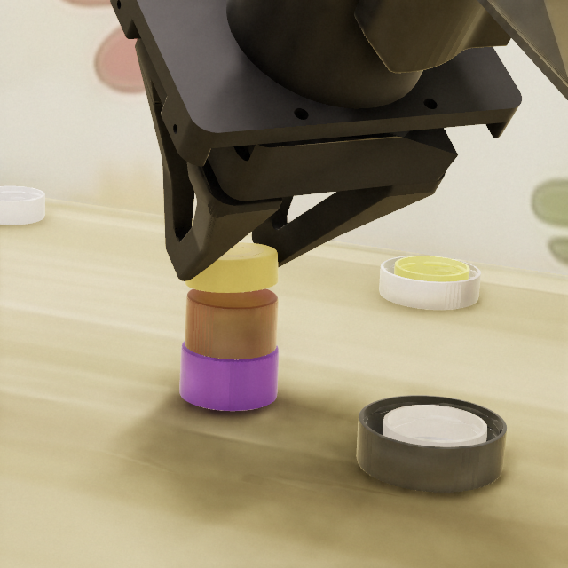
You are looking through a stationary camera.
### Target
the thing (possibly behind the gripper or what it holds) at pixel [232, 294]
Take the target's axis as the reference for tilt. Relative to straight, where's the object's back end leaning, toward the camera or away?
It's leaning away from the camera.

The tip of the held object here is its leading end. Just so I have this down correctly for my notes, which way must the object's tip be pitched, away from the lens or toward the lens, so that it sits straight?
Away

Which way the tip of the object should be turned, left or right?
It should be turned to the left.
